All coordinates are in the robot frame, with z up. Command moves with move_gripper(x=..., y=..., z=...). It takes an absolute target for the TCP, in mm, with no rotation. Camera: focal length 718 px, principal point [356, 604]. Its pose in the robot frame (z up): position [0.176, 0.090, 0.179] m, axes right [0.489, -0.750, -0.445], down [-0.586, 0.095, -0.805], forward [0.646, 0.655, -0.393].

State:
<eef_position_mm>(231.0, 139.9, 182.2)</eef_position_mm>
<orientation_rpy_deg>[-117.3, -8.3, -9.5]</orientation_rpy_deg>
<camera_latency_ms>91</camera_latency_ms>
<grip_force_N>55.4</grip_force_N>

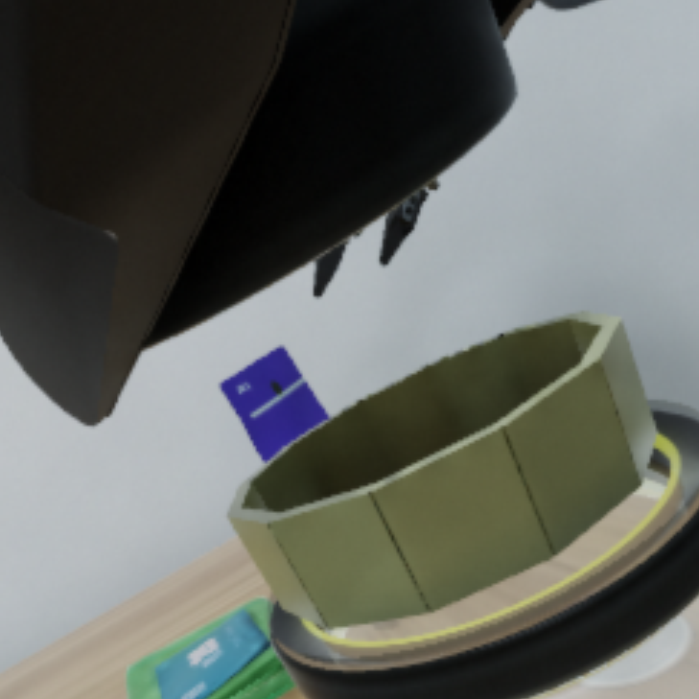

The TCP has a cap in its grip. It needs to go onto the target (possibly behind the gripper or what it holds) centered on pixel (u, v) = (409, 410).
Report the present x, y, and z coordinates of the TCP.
(231.0, 139.9, 182.2)
